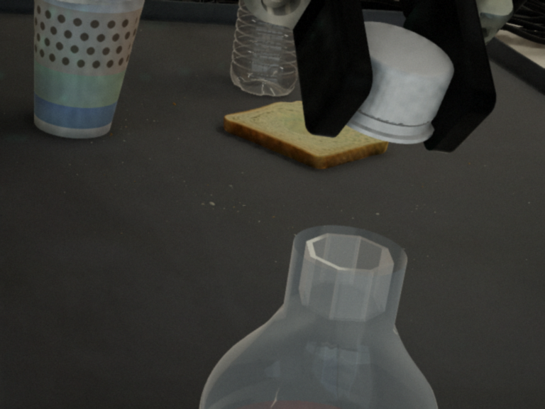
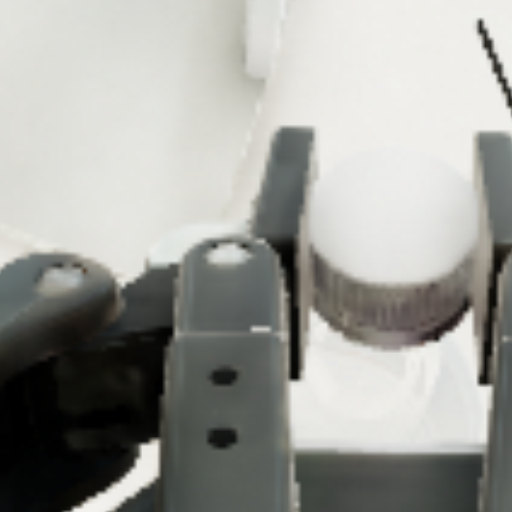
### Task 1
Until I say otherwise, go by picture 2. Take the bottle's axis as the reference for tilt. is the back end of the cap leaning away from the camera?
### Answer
yes

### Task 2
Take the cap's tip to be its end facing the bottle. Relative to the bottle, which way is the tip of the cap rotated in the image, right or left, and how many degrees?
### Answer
Right, 9 degrees
